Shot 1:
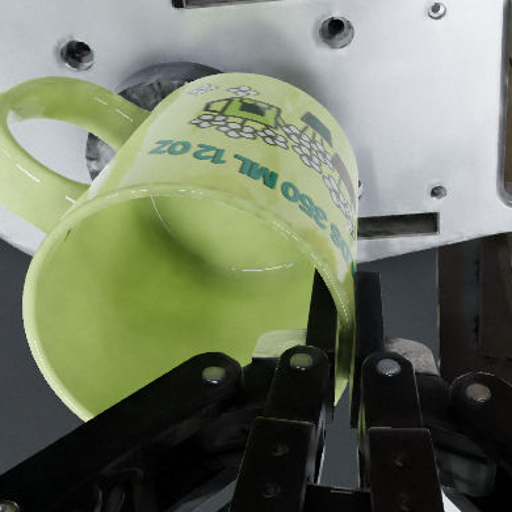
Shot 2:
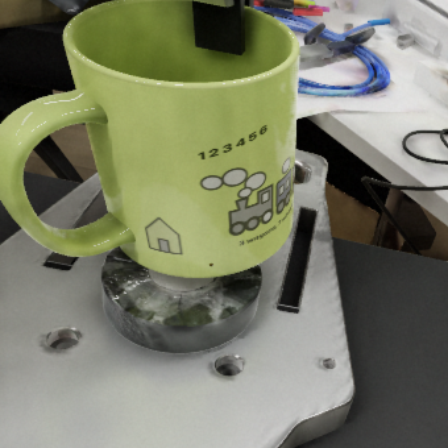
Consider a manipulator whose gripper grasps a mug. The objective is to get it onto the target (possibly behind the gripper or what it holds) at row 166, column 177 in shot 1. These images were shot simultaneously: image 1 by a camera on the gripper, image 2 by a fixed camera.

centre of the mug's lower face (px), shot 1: [244, 179]
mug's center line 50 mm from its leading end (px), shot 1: [218, 247]
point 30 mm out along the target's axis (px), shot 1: [163, 210]
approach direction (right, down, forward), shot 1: [0.03, -0.49, 0.87]
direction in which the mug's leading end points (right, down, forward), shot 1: [0.11, -0.38, 0.92]
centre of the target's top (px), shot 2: [187, 269]
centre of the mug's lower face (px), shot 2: [207, 221]
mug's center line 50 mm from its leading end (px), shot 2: [198, 134]
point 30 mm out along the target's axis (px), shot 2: [190, 220]
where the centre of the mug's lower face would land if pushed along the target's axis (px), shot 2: [205, 237]
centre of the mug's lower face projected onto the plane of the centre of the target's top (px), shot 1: [246, 165]
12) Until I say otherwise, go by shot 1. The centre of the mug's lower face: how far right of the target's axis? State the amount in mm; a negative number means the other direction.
+25.8
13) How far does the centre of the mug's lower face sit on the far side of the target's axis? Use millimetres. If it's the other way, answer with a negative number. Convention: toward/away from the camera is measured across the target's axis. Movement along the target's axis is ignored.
-7.5
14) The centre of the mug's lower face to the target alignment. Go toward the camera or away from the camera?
away
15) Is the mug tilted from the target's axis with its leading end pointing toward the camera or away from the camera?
away
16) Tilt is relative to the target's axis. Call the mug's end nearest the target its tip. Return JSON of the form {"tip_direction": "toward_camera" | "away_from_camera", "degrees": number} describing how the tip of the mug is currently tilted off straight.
{"tip_direction": "away_from_camera", "degrees": 6}
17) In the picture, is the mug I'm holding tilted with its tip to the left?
No
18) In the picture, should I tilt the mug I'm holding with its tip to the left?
Yes
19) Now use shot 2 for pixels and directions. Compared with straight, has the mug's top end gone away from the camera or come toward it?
Toward
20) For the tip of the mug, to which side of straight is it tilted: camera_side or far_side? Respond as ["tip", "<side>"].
["tip", "far_side"]
